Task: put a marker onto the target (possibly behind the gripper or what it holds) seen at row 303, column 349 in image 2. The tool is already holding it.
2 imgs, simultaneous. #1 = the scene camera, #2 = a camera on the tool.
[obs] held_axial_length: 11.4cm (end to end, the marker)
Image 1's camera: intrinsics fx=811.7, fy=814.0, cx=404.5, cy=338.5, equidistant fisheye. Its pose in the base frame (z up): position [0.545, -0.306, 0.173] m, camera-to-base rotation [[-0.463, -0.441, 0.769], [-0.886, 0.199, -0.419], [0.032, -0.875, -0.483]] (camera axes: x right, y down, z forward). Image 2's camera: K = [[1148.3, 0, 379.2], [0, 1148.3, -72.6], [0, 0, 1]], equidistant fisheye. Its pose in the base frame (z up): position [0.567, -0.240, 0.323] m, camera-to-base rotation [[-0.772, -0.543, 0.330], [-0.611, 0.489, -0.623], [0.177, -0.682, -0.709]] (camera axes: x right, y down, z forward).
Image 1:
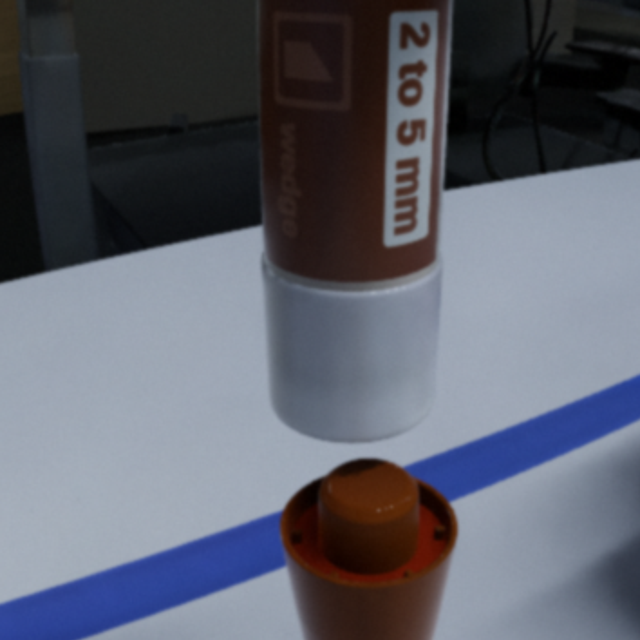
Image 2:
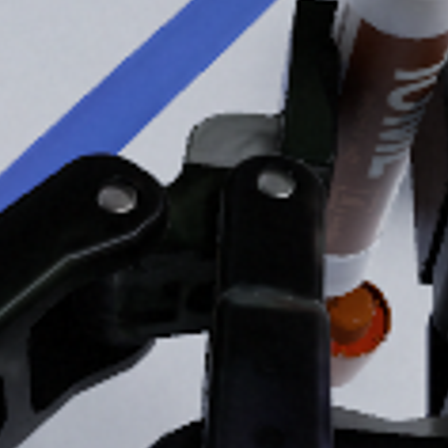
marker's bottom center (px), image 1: (351, 395)
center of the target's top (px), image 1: (369, 482)
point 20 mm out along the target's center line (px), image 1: (371, 305)
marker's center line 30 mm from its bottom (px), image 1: (353, 120)
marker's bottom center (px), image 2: (323, 256)
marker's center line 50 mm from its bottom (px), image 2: (368, 113)
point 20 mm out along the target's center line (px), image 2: (366, 257)
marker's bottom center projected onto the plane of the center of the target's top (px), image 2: (320, 266)
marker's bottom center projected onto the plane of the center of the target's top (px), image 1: (351, 429)
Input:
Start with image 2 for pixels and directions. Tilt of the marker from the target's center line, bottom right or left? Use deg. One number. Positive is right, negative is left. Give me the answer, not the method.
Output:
0
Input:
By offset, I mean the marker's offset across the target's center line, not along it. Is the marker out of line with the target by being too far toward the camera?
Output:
No
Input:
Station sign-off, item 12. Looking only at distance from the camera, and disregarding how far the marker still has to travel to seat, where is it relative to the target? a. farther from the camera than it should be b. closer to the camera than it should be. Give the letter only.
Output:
a
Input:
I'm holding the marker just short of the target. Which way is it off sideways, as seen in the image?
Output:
Left.
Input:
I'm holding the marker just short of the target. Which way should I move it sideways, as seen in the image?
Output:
Right.
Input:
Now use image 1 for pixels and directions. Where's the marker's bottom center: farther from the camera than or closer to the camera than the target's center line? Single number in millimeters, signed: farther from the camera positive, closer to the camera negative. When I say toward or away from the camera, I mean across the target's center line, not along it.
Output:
9.4
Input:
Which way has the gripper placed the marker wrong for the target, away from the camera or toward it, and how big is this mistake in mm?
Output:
Away from the camera, 9.4 mm.
